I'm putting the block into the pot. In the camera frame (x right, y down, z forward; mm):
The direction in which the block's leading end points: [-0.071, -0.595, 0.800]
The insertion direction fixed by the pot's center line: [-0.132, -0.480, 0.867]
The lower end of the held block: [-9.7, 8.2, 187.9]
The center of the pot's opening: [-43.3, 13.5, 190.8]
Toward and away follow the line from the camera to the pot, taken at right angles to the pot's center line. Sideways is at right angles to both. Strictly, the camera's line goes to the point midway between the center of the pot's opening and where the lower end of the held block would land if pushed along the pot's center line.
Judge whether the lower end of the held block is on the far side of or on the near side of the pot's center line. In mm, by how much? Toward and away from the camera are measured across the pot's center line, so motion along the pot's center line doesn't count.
near side, 7.7 mm
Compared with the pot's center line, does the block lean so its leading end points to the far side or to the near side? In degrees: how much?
near side, 8°
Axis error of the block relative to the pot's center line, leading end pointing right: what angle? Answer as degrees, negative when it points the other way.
3
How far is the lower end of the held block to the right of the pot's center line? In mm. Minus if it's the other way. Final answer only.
32.9
